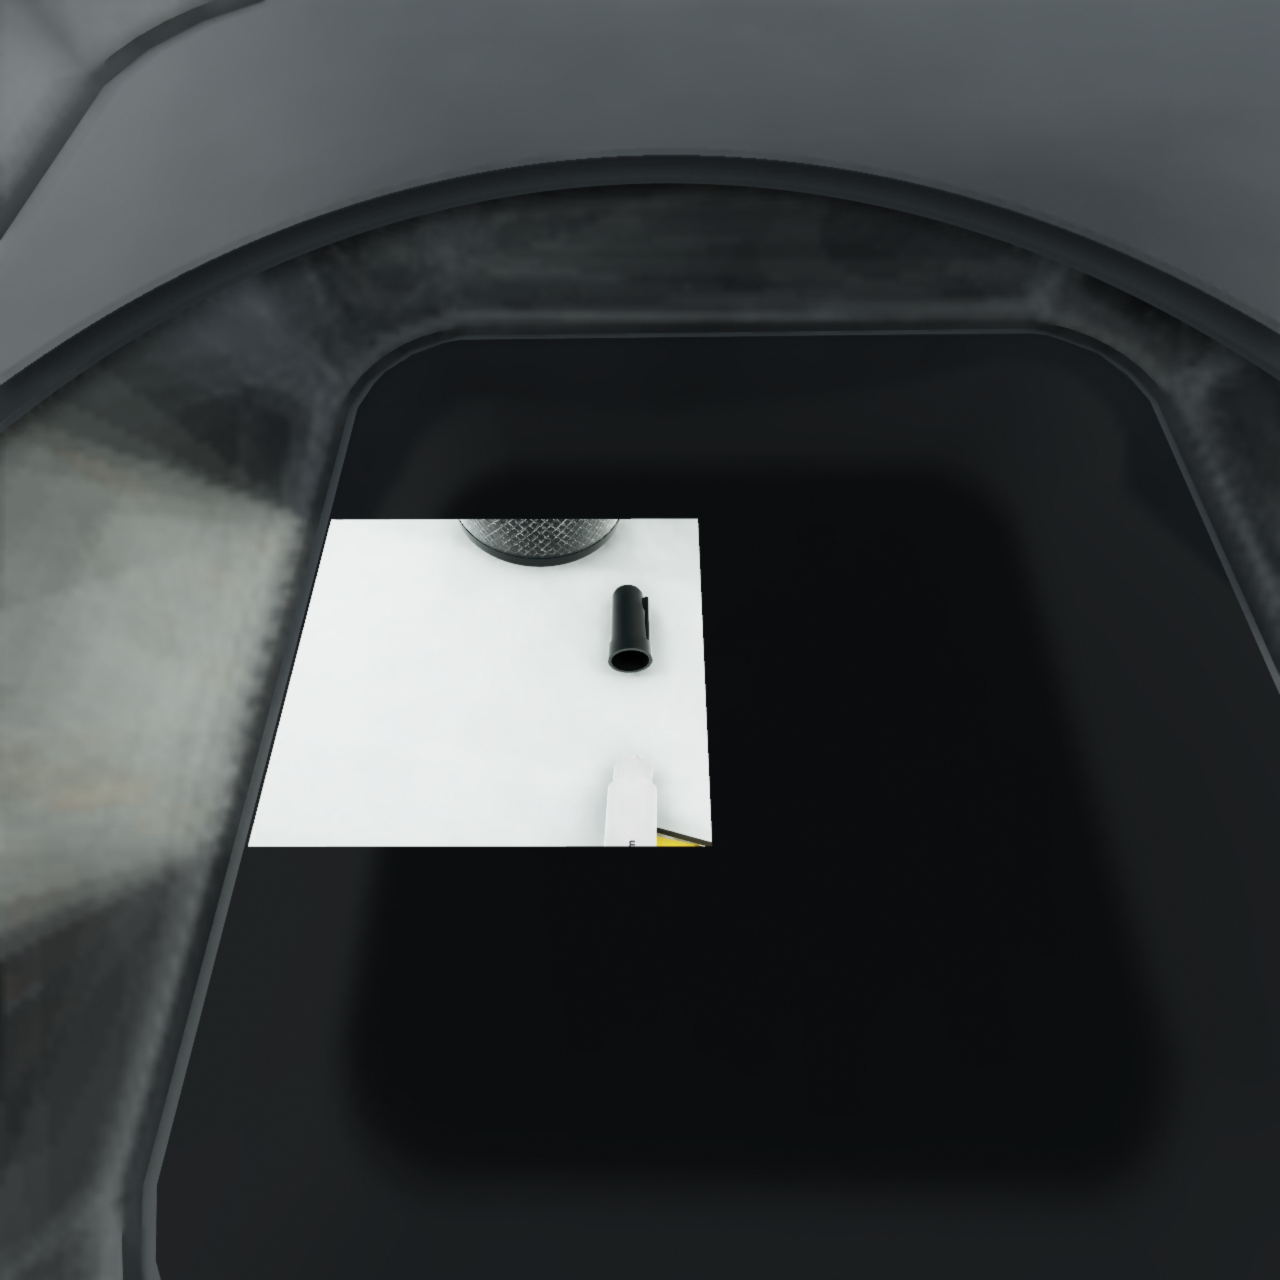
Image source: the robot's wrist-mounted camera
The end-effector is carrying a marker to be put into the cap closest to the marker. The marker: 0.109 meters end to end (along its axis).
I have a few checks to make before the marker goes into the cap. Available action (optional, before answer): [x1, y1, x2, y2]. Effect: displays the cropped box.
[460, 600, 770, 910]
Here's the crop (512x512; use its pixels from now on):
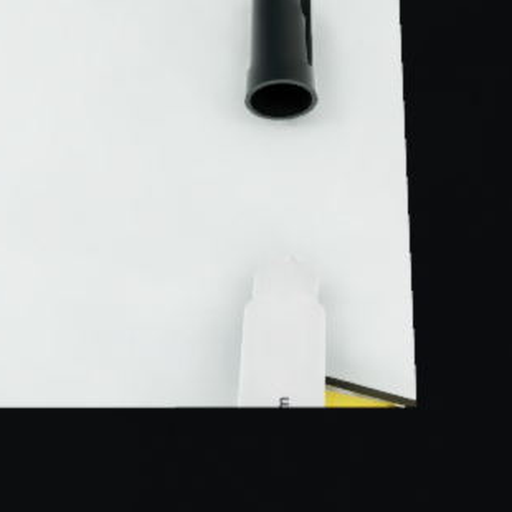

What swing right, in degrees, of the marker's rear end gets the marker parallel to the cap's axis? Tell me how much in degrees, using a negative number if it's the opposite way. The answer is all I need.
3

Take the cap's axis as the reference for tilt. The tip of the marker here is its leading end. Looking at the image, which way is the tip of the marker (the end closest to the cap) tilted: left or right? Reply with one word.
right

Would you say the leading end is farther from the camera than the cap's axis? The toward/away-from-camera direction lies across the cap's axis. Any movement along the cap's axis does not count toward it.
Yes

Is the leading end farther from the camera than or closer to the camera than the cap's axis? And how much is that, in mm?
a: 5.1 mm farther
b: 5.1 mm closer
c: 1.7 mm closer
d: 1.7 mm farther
a

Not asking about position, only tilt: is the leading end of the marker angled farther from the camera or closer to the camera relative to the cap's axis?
Farther
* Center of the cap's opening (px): (281, 100)
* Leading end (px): (287, 255)
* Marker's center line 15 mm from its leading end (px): (286, 321)
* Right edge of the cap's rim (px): (312, 99)
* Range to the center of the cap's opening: 18.8 cm
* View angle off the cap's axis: 57 deg
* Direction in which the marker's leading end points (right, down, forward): [0.02, -0.68, 0.73]
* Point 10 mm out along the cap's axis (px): (282, 139)
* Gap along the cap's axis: 34.8 mm
